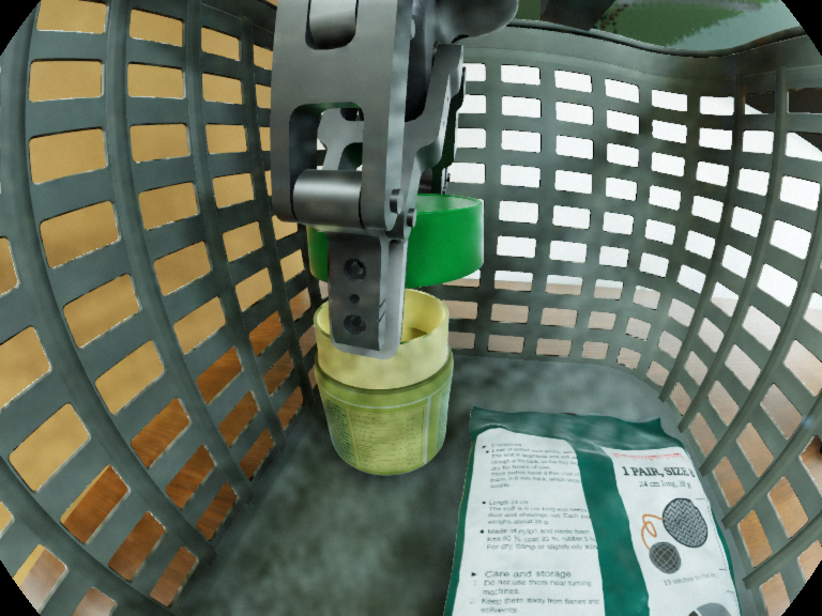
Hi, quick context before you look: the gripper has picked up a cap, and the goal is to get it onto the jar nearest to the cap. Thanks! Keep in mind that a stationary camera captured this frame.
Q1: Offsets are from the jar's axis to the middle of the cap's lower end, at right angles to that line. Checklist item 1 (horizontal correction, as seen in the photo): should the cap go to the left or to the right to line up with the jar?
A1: Left
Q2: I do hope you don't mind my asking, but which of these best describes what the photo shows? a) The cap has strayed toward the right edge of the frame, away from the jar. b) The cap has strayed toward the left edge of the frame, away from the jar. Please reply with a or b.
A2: a
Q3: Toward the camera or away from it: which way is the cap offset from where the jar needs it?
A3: Toward
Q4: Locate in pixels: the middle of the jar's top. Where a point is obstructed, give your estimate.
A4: [380, 311]
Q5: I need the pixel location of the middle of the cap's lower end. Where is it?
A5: [396, 258]
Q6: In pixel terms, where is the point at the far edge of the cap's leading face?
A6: [394, 239]
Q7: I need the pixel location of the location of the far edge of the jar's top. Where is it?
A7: [381, 287]
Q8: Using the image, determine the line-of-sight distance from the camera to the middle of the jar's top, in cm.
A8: 15.1 cm
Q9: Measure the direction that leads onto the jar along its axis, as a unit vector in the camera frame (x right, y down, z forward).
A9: [0.01, 0.91, 0.42]
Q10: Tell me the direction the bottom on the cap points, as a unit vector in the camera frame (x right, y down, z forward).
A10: [0.04, 0.91, 0.42]
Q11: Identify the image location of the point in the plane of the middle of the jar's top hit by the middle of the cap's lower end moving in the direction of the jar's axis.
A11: [398, 319]
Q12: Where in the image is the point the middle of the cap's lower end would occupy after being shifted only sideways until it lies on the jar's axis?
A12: [378, 252]
